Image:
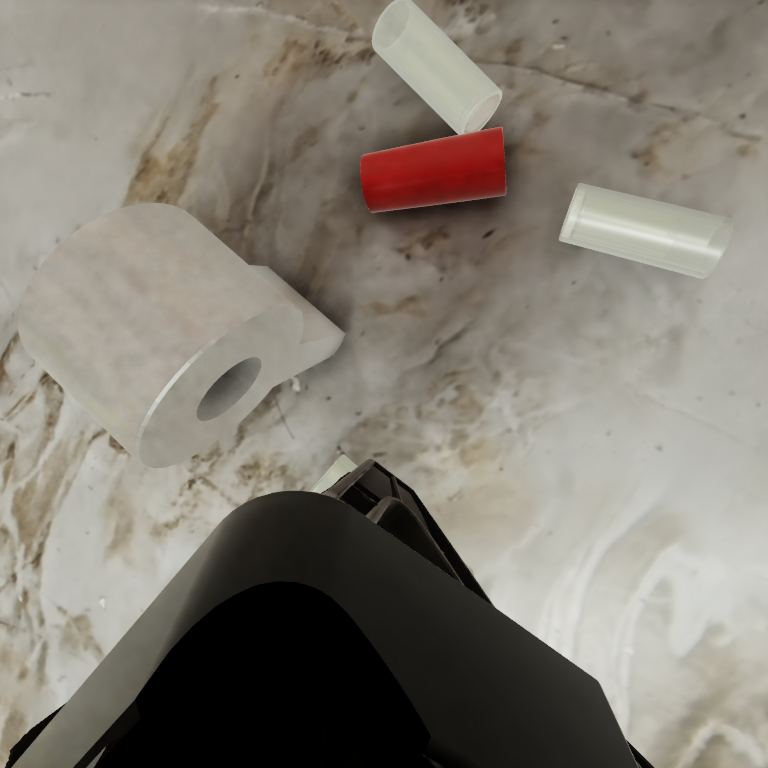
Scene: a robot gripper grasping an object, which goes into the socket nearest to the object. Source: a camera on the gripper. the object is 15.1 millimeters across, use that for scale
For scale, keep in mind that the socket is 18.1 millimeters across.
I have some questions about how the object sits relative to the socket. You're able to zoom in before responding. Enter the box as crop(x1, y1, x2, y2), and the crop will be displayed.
crop(120, 290, 390, 560)
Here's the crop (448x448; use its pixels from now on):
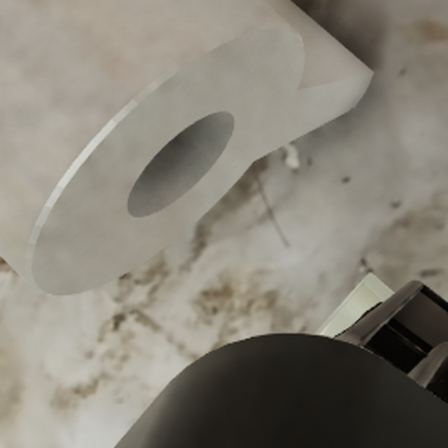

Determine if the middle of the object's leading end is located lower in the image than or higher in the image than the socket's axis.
Lower

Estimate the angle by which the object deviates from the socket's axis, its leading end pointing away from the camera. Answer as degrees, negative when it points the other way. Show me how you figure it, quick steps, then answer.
If it were straight, the object would be seen about 84° from end-on
It's seen about 91° from end-on
Its rear end leans 91 - 84 = 7° farther from the camera, so its leading end points closer to the camera
=> -7
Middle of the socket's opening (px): (183, 164)
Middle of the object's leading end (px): (330, 317)
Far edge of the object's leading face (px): (329, 316)
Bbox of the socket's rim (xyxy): [127, 111, 234, 217]
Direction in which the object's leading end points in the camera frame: [-0.75, -0.66, 0.01]
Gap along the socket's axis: 27.6 mm
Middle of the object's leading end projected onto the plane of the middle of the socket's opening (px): (174, 173)
